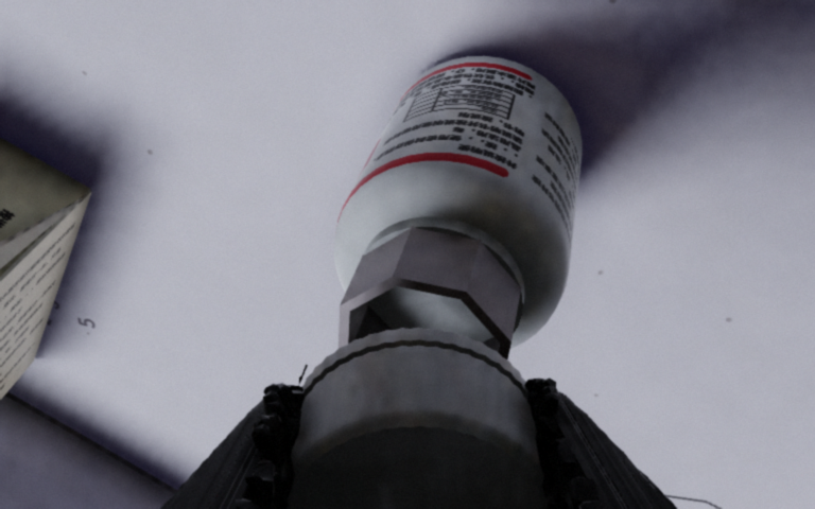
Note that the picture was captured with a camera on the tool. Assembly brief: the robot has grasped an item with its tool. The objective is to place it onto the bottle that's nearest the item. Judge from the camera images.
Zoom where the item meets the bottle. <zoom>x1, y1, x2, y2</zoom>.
<zoom>290, 169, 630, 509</zoom>
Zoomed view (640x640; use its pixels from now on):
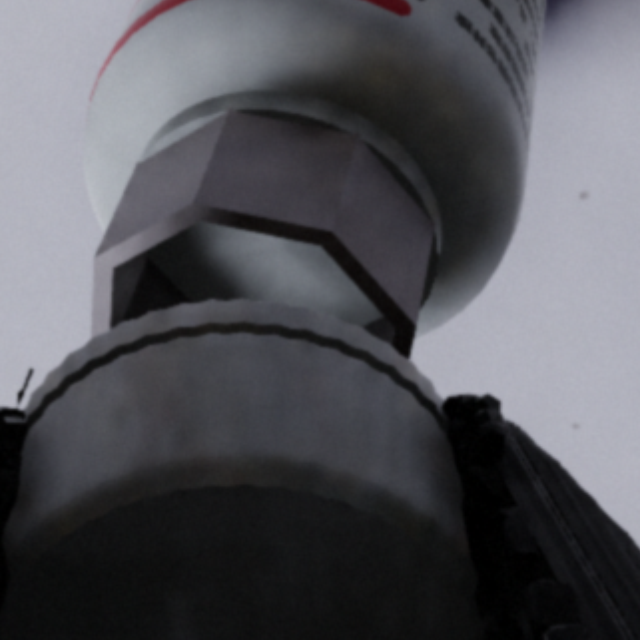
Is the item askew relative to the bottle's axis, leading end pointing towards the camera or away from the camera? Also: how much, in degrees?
9 degrees away
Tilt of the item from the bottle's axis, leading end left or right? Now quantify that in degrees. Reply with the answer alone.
11 degrees left
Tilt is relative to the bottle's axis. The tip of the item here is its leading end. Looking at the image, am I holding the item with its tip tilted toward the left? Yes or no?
Yes
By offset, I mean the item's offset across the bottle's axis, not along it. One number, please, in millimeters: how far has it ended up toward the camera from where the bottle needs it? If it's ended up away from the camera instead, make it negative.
-1.5 mm
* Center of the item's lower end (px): (235, 480)
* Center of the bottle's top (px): (246, 340)
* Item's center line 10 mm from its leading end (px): (236, 595)
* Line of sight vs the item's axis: 42 degrees
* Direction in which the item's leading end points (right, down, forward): [0.00, -0.51, 0.86]
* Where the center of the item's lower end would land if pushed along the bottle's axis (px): (269, 363)
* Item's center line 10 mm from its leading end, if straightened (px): (200, 604)
